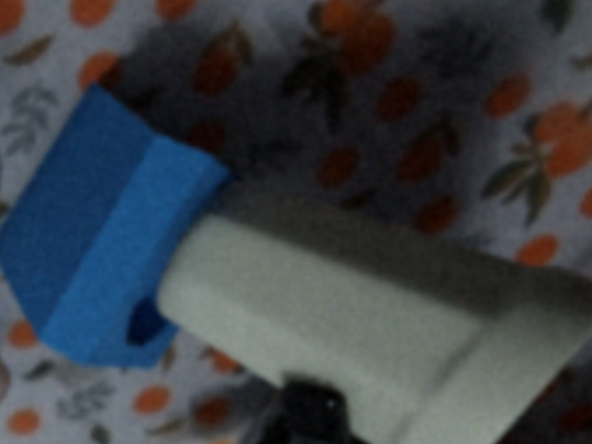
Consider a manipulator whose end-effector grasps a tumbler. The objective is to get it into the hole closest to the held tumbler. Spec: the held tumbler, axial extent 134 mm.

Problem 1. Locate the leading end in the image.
(200, 248)
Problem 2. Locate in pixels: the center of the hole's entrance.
(174, 282)
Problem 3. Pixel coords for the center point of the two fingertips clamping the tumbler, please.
(363, 298)
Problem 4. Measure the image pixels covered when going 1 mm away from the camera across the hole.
0.7
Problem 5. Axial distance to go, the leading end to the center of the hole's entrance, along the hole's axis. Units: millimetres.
2.6 mm
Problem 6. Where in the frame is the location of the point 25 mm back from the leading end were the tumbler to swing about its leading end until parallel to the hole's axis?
(252, 271)
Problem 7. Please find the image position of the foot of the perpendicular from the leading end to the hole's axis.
(179, 284)
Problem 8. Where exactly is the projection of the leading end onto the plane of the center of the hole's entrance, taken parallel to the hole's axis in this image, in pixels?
(194, 245)
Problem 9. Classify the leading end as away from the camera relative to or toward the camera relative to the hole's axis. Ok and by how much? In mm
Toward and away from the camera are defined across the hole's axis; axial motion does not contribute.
Unclear from this view: somewhere between 12.0 mm toward and 10.0 mm away. A closer look or another angle would help.
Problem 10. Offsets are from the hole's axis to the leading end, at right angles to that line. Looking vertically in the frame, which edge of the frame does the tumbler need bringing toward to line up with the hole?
The bottom edge
